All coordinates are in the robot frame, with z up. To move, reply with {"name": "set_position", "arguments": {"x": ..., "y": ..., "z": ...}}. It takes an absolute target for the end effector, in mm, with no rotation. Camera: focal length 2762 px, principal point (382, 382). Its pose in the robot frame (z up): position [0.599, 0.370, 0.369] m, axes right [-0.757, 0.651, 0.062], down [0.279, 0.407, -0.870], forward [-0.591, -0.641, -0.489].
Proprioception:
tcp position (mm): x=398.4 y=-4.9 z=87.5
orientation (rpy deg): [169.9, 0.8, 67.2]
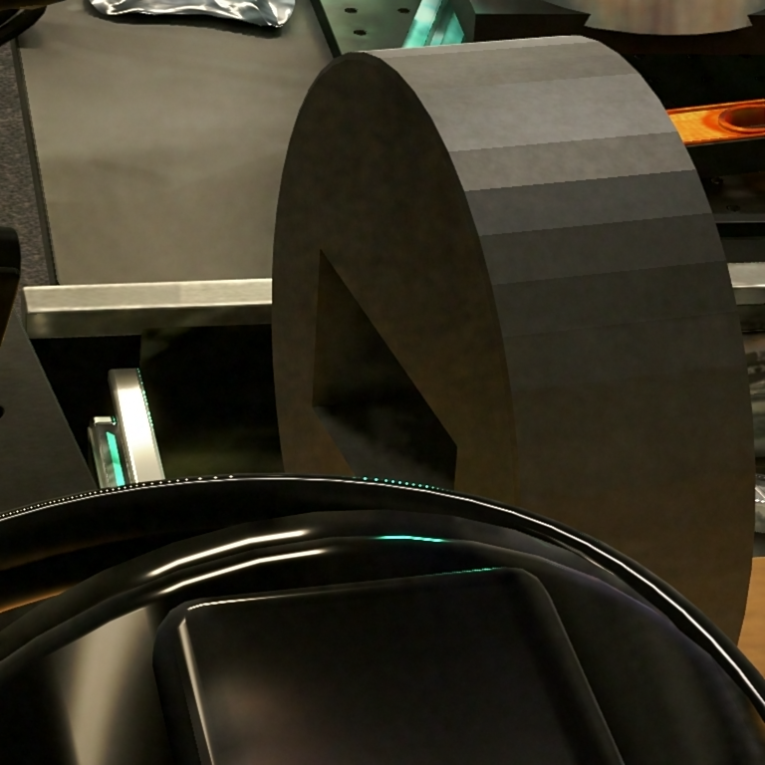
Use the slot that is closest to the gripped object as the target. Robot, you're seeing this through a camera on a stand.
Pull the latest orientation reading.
[169.9, 0.8, 67.2]
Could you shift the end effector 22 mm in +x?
{"name": "set_position", "arguments": {"x": 420.4, "y": -4.9, "z": 87.5}}
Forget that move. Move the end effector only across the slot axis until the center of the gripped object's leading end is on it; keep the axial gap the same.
{"name": "set_position", "arguments": {"x": 399.6, "y": -1.9, "z": 92.3}}
